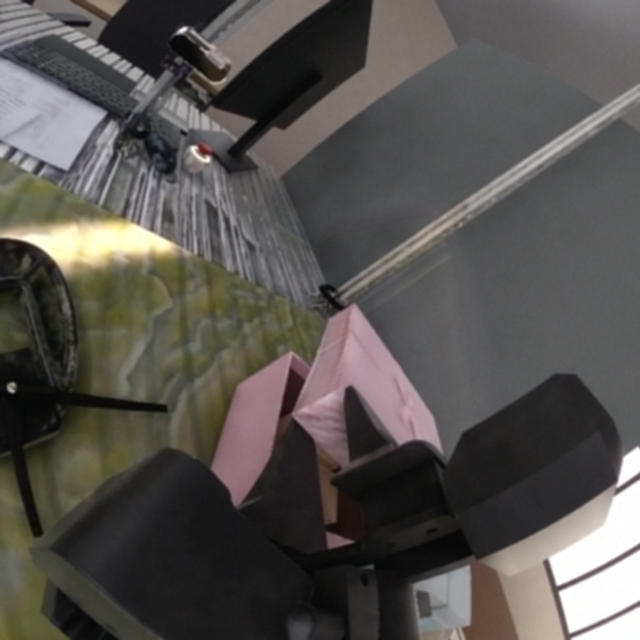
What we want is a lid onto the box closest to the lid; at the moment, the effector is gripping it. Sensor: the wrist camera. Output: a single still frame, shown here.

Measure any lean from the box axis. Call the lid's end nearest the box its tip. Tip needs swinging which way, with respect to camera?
Away from the camera.
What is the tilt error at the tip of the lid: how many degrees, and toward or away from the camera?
5° toward the camera
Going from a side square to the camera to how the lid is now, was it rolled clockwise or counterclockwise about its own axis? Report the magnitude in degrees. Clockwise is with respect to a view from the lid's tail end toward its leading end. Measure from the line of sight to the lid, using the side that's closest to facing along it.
Counterclockwise, 33°
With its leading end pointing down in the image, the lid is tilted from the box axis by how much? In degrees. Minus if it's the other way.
1
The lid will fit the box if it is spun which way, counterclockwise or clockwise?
counterclockwise
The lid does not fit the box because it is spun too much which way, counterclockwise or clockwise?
clockwise
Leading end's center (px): (374, 425)
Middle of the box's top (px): (340, 456)
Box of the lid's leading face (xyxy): [291, 318, 425, 551]
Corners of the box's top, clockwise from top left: (291, 348), (382, 429), (391, 557), (259, 502)
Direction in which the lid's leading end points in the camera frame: [-0.79, 0.53, 0.30]
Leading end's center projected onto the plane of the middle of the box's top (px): (334, 444)
